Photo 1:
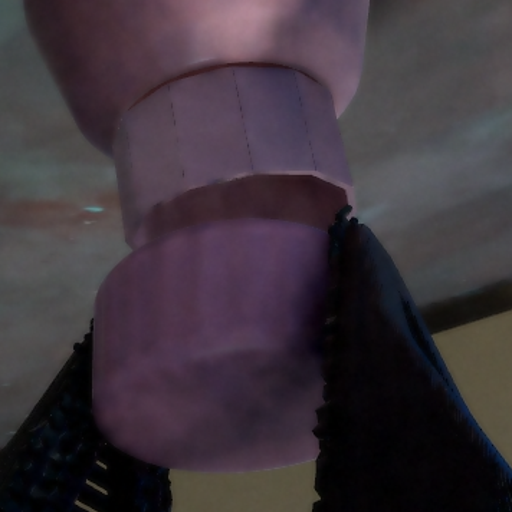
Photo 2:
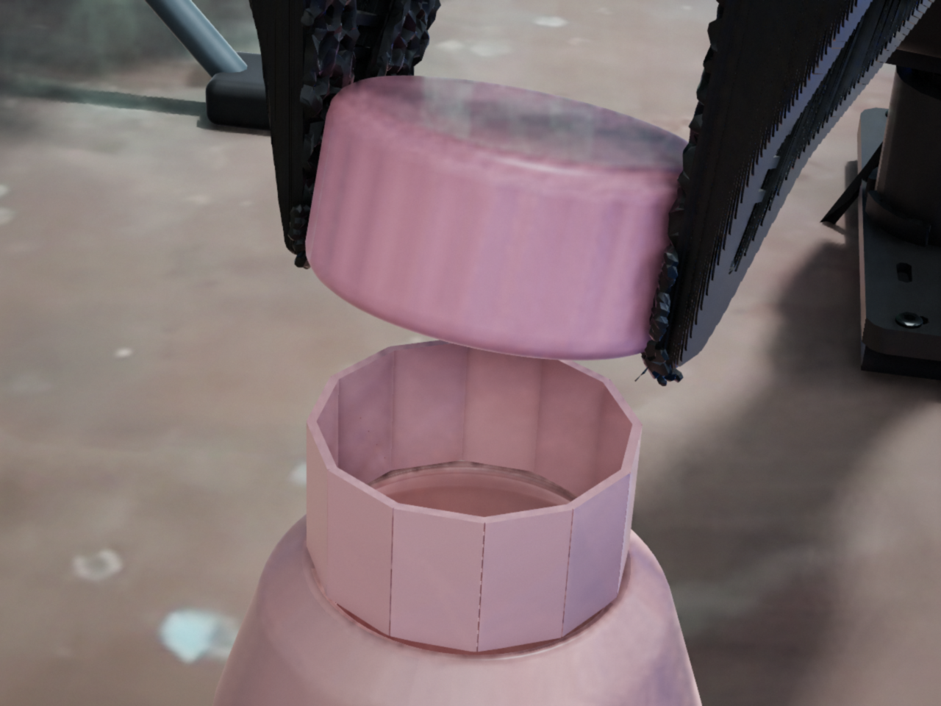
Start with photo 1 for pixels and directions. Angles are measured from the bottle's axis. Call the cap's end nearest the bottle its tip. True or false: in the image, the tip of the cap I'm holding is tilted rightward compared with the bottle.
True
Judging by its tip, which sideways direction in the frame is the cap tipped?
Right
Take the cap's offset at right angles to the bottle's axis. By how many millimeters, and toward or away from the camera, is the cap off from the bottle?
5.3 mm toward the camera.
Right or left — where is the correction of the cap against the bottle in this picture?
Right
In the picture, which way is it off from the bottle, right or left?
left
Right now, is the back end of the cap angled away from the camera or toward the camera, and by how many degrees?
Toward the camera, 14 degrees
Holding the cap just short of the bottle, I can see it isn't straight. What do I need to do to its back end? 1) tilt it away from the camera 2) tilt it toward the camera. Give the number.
1
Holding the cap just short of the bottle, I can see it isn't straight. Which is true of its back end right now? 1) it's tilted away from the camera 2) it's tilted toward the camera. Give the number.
2
